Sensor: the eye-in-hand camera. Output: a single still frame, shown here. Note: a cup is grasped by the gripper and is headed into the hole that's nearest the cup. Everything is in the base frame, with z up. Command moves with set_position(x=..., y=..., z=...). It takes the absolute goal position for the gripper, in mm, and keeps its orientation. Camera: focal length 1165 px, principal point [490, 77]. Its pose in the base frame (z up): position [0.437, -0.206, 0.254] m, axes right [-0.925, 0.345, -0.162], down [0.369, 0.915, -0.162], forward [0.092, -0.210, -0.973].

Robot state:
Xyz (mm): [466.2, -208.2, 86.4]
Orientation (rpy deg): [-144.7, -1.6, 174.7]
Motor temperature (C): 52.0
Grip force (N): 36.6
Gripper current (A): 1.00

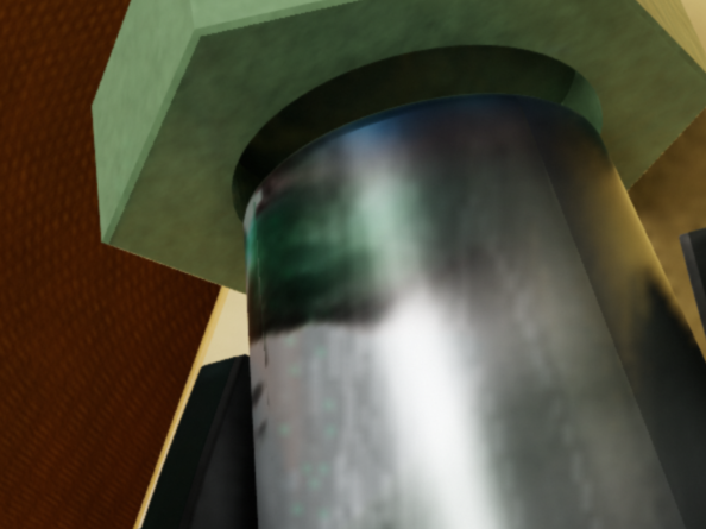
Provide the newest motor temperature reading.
52.0 C

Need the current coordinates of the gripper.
[466.2, -208.2, 86.4]

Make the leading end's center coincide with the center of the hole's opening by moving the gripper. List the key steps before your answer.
Now at [466.2, -208.2, 86.4]
Move by [-0.3, -2.5, -1.5]
x: 466.2 - 0.3 = 465.9
y: -208.2 - 2.5 = -210.7
z: 86.4 - 1.5 = 84.9
Final answer: set_position(x=465.9, y=-210.7, z=84.9)
